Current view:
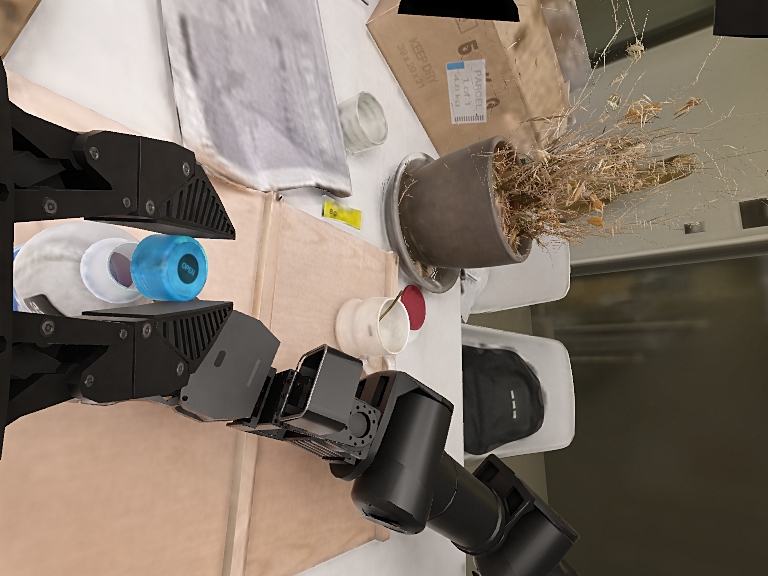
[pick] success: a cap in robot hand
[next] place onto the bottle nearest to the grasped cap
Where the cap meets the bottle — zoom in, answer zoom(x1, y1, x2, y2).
zoom(100, 180, 240, 320)
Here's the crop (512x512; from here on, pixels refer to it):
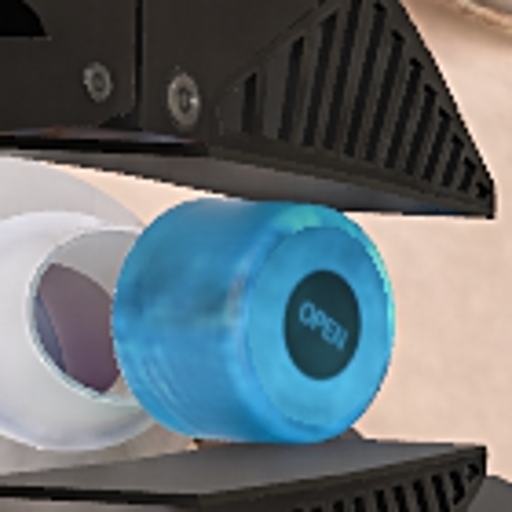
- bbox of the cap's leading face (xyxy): [110, 198, 295, 438]
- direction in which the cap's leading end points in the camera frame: [-0.97, -0.06, 0.24]

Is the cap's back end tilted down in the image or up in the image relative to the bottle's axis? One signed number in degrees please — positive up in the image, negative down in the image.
-15

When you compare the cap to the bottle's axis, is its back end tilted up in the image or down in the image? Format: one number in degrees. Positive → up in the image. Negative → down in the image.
-15
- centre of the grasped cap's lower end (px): (210, 318)

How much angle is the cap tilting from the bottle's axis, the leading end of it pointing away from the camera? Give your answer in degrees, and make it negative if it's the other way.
-18

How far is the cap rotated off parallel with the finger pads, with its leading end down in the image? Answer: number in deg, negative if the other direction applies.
-1

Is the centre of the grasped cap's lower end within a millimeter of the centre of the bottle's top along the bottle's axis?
no

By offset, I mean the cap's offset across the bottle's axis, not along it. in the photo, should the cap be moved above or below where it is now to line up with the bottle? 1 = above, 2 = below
1

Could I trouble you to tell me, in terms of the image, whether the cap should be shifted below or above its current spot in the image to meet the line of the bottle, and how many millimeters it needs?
Above, 3.1 mm
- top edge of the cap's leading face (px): (191, 198)

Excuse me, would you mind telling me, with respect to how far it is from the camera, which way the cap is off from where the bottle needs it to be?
Too far from the camera

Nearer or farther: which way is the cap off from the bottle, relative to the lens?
Farther
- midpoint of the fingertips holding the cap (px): (390, 327)
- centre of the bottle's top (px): (124, 316)
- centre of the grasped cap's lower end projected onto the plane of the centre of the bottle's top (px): (150, 334)
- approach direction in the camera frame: [-0.81, 0.10, 0.57]
